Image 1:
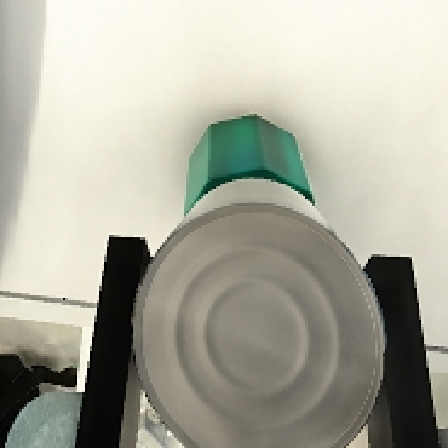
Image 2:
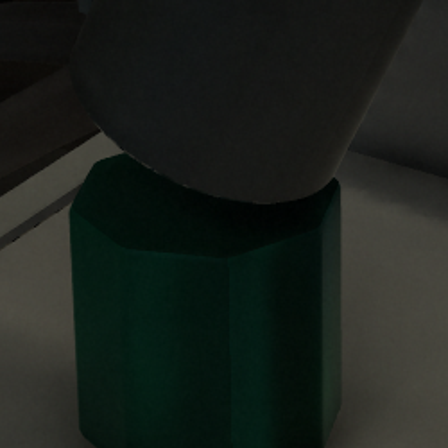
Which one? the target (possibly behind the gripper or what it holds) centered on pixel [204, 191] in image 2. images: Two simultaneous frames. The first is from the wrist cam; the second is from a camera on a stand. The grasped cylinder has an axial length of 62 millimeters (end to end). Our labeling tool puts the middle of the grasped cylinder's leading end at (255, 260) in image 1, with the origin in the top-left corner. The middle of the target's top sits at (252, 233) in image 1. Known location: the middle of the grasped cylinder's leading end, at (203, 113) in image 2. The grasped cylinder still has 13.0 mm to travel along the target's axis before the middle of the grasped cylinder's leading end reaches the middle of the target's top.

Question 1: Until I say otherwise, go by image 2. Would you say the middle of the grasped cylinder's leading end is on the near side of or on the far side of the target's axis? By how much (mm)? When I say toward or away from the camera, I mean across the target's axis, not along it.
far side, 0.1 mm
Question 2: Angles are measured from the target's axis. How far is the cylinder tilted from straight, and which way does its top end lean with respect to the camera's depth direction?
8 degrees, top end toward the camera
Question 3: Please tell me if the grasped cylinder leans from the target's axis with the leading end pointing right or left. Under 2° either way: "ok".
left
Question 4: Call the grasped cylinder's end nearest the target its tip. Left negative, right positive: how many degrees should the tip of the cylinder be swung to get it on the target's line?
23°
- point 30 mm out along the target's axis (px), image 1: (260, 304)
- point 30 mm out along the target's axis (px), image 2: (199, 8)
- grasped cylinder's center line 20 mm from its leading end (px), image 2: (253, 6)
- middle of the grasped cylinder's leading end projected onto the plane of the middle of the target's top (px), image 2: (205, 191)
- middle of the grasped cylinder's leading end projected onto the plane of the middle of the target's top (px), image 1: (252, 233)
